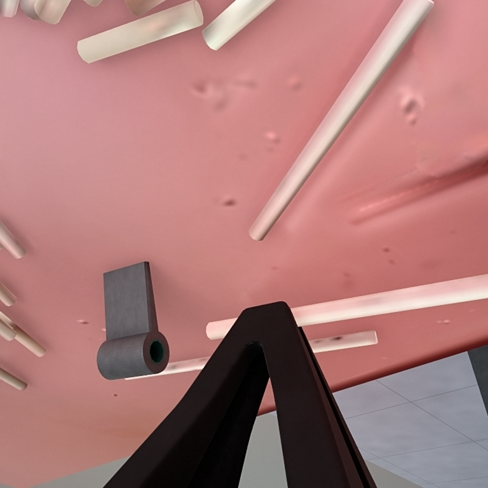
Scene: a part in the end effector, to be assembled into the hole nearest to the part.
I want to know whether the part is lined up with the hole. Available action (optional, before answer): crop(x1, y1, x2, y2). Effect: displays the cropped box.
crop(120, 290, 260, 430)
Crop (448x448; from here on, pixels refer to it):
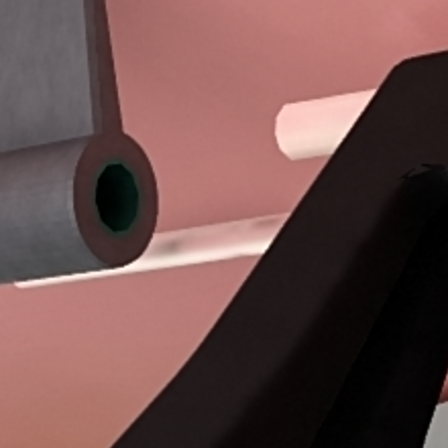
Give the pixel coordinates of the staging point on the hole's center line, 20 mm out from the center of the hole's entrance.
(270, 171)
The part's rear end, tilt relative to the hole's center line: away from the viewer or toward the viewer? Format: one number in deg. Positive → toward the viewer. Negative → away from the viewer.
2
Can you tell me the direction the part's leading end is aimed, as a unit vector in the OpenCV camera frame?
[-0.87, 0.23, 0.43]
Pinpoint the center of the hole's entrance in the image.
(117, 197)
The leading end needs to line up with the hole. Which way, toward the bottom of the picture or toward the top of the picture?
down
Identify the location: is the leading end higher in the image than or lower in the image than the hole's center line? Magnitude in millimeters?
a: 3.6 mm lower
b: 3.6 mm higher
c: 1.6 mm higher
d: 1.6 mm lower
b
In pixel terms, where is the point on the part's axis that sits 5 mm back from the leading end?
(330, 125)
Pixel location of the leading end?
(289, 132)
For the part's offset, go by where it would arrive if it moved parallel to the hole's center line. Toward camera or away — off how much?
2.3 mm toward the camera.
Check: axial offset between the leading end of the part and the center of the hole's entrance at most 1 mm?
no
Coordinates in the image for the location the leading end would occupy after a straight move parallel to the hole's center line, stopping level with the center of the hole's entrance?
(100, 166)
